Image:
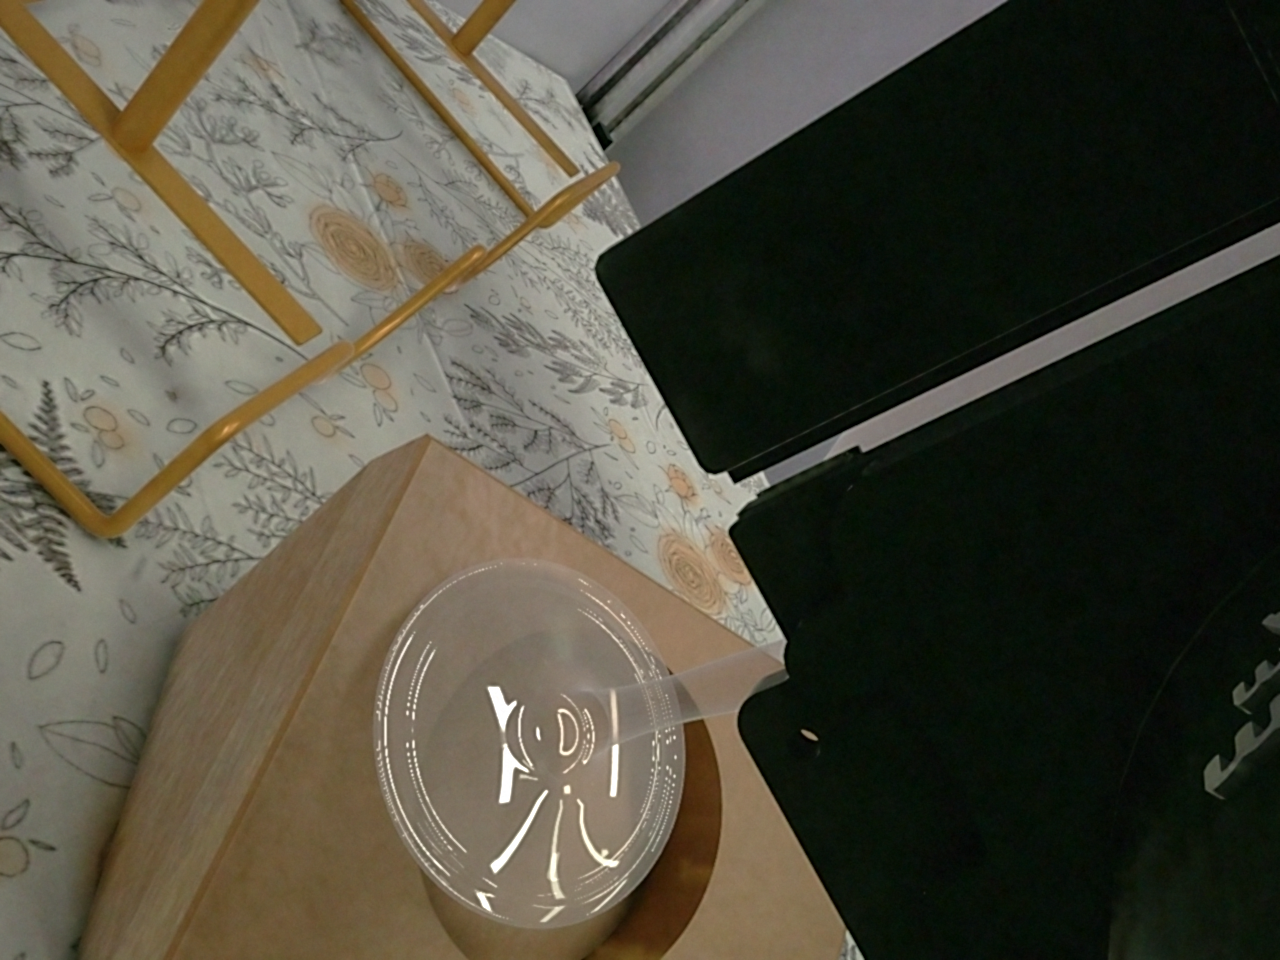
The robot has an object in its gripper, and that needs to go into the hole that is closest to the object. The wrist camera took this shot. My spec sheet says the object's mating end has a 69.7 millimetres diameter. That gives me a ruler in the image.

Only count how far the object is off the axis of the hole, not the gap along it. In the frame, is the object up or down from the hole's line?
It's up from the line in the frame.

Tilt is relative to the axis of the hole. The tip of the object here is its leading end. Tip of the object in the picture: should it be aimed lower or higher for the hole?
higher

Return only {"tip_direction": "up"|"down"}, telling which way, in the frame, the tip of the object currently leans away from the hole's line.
{"tip_direction": "down"}

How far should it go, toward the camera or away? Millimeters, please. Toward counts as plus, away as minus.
-14.8 mm

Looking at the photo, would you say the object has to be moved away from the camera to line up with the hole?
Yes

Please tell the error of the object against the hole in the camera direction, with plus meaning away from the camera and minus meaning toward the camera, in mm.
-14.8 mm

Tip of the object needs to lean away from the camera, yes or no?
Yes

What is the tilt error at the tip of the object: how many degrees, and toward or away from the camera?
3° toward the camera

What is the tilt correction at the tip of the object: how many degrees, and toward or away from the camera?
3° away from the camera
